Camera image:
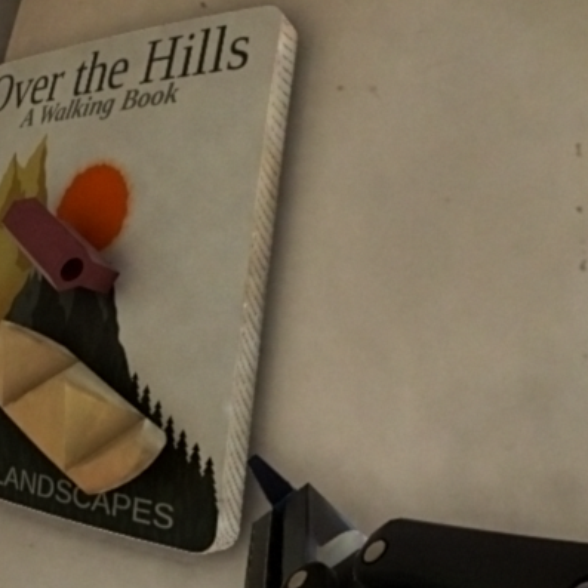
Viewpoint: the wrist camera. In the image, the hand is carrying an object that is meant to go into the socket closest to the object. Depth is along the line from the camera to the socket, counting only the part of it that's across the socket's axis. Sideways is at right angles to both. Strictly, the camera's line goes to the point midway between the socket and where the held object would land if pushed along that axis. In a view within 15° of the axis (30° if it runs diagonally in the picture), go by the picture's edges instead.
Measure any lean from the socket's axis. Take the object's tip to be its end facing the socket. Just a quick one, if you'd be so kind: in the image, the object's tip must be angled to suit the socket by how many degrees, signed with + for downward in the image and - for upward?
+9°

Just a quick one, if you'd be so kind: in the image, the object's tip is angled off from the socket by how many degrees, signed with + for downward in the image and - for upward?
-9°

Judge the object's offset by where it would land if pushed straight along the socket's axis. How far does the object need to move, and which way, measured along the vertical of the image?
2.0 mm toward the top

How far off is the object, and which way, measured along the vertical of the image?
2.0 mm toward the bottom

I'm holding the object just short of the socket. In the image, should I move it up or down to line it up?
up

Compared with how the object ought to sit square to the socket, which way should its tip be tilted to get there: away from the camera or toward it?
Away from the camera

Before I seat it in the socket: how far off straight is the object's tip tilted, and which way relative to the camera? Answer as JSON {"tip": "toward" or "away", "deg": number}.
{"tip": "toward", "deg": 22}
